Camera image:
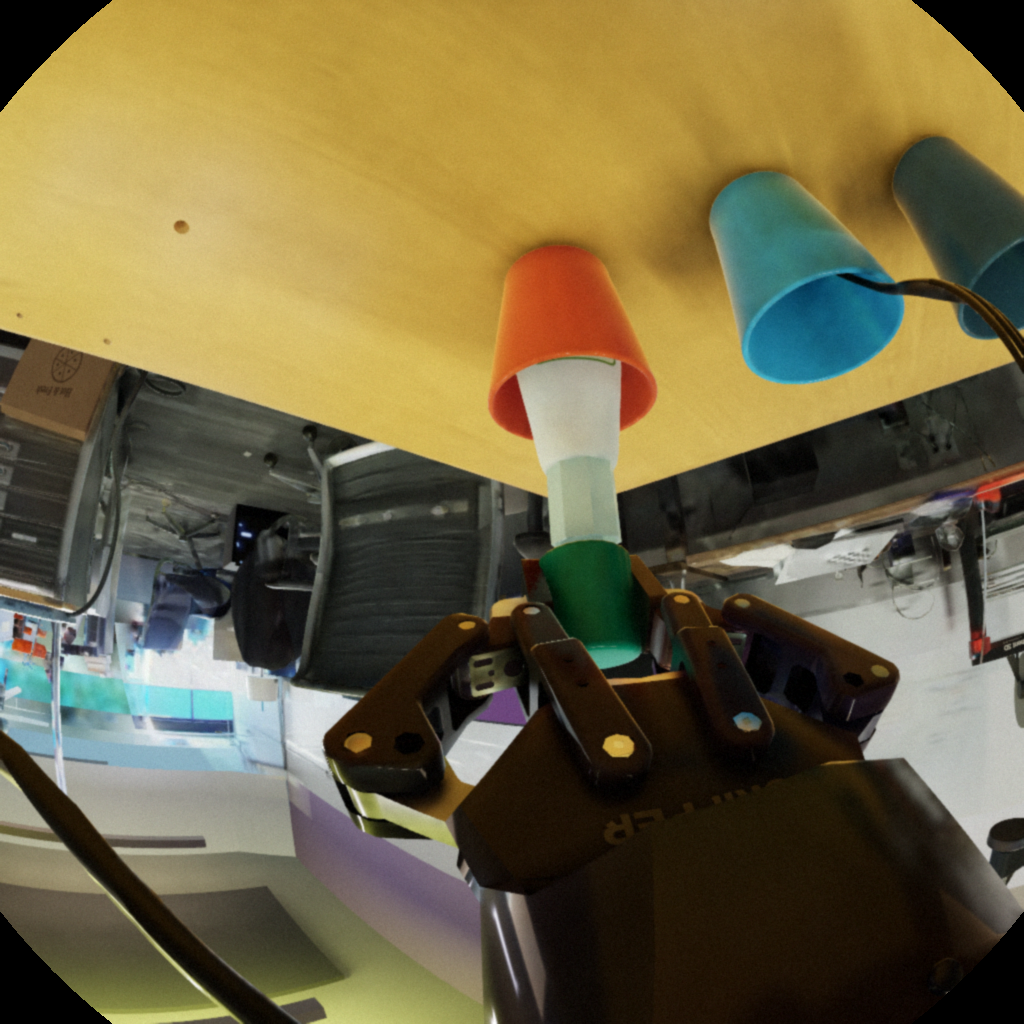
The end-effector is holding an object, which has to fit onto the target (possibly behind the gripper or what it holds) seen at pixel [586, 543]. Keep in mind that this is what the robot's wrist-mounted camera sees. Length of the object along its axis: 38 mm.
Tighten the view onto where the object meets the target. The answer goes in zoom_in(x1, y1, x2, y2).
zoom_in(450, 480, 650, 680)
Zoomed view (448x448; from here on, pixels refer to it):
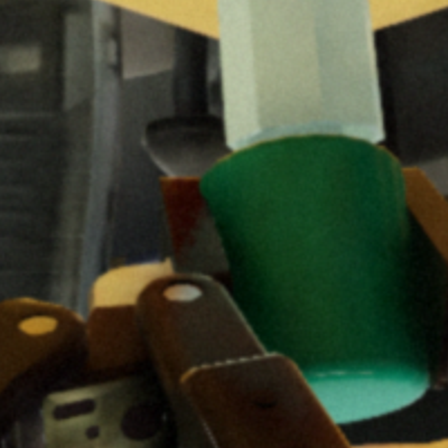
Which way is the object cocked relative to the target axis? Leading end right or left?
left
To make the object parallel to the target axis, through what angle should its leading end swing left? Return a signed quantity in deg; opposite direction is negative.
-2
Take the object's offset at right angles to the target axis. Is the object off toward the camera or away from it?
toward
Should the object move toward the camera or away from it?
away
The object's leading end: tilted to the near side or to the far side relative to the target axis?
far side
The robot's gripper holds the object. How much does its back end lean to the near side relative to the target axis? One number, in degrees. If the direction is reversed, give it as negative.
15
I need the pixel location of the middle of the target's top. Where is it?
(306, 142)
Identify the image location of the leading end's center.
(298, 180)
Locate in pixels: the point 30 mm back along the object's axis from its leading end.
(317, 353)
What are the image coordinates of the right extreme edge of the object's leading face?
(401, 168)
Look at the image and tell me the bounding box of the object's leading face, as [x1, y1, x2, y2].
[195, 128, 401, 223]
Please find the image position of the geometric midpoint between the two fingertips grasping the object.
(287, 225)
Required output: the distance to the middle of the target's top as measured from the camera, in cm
18.2 cm
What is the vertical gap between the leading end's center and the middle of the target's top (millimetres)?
9.5 mm
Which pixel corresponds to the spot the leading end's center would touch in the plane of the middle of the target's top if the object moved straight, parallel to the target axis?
(294, 125)
